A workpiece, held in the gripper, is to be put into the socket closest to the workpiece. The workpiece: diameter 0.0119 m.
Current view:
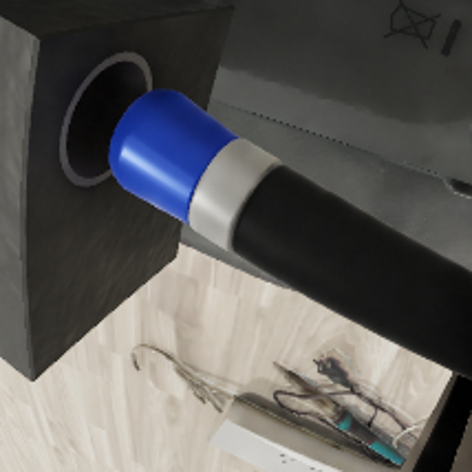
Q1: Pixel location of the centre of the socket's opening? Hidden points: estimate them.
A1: [108, 120]
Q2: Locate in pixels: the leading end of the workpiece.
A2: [136, 130]
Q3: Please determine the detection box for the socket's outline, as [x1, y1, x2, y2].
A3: [66, 60, 146, 178]
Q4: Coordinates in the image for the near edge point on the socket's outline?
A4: [77, 102]
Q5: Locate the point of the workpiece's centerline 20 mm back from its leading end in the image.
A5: [286, 225]
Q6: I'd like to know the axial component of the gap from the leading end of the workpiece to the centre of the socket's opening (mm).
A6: 4.4
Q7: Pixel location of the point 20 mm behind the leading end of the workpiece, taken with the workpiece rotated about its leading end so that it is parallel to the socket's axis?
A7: [291, 210]
